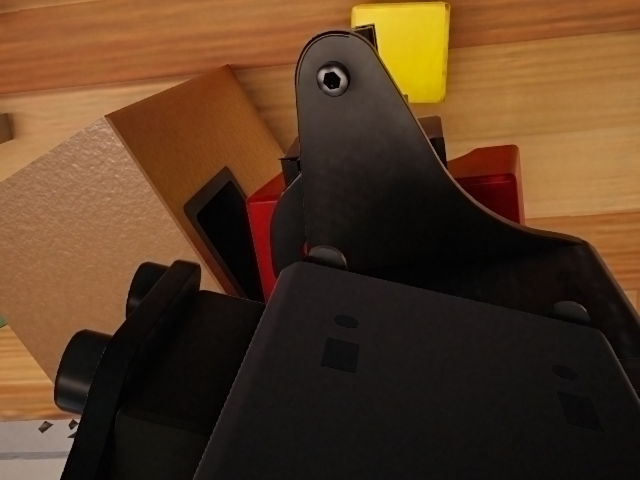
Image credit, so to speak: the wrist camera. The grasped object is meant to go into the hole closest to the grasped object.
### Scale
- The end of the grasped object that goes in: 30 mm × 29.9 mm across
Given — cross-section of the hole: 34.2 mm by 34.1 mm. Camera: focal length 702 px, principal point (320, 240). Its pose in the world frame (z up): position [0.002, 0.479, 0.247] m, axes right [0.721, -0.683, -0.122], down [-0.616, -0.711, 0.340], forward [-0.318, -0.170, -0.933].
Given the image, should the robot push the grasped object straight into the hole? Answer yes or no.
No. Swing the grasped object's tail end 23° up in the image and 5° away from the camera, pivoting on its leading end. Twist it 2° counterclockwise, as seen from its tail end. Then slide it straight in.
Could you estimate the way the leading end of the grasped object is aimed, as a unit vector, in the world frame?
[-0.82, 0.55, -0.16]
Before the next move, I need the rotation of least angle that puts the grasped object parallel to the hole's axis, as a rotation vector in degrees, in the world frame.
[2, 9, 21]
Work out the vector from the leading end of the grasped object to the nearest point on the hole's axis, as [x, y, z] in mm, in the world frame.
[0.0, -0.1, -0.6]
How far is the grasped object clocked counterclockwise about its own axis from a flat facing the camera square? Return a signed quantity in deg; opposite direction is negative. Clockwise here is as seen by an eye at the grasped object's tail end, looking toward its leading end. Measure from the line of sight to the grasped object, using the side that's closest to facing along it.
+18
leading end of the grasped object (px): (275, 237)
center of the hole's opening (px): (249, 251)
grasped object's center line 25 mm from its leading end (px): (370, 231)
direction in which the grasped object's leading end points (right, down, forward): [-0.95, 0.06, 0.31]
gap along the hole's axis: 8.1 mm
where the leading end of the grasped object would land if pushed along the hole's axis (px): (249, 251)
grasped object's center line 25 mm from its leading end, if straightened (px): (360, 192)
